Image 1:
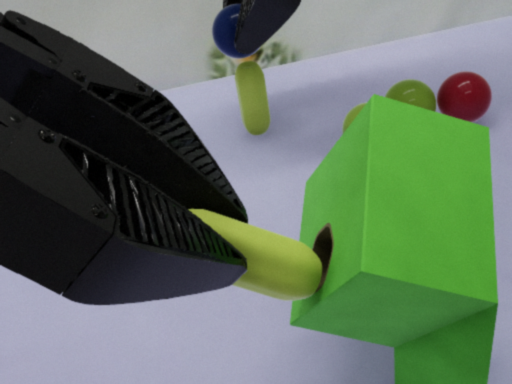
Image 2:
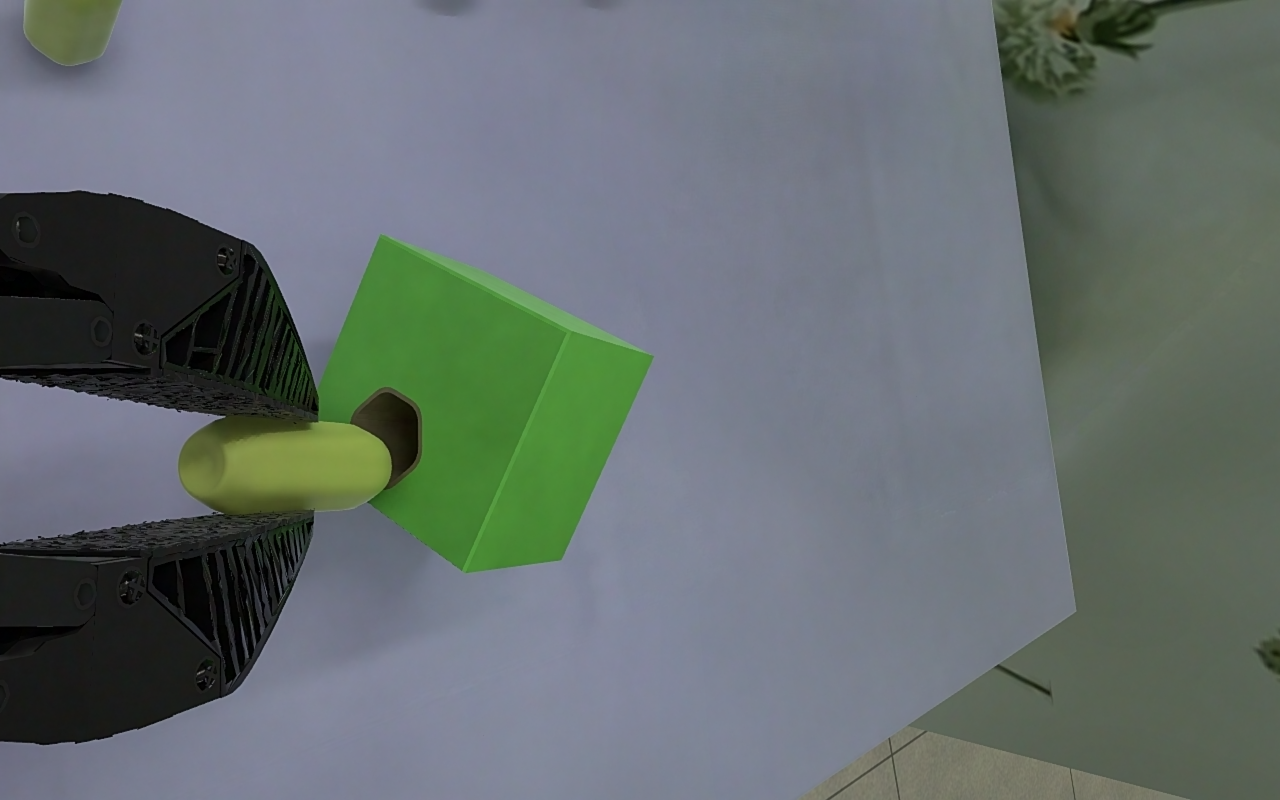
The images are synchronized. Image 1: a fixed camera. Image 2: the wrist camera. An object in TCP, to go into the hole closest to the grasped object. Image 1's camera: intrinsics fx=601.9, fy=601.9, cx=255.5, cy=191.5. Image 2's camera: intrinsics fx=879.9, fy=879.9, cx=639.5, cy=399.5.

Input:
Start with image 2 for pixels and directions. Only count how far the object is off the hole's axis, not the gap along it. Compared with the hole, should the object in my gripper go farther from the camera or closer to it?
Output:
It should go closer to the camera.
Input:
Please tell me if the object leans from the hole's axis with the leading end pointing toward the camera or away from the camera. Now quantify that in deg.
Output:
away, 7 deg
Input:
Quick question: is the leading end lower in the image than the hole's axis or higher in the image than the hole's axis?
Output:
lower
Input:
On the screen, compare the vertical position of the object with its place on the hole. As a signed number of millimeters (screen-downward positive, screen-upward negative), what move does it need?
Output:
-7 mm
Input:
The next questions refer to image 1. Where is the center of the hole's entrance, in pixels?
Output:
(319, 258)
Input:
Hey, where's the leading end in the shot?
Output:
(313, 278)
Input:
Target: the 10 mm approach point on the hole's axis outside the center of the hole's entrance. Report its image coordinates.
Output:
(292, 252)
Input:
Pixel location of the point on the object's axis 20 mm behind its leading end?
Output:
(260, 261)
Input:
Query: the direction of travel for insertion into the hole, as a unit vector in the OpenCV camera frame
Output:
[0.96, 0.24, 0.17]
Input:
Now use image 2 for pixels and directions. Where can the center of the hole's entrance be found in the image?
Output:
(384, 438)
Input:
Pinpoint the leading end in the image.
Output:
(370, 466)
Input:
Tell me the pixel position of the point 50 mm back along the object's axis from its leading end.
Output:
(211, 464)
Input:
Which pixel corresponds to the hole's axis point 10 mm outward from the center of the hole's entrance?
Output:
(355, 435)
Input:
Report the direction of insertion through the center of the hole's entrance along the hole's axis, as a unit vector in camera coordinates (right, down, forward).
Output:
[0.45, 0.09, 0.89]
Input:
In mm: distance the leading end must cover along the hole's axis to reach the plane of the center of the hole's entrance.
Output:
2 mm
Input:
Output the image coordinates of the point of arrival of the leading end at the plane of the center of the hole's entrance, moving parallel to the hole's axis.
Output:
(374, 467)
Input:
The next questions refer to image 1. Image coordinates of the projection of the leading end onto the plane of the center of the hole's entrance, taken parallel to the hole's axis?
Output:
(318, 279)
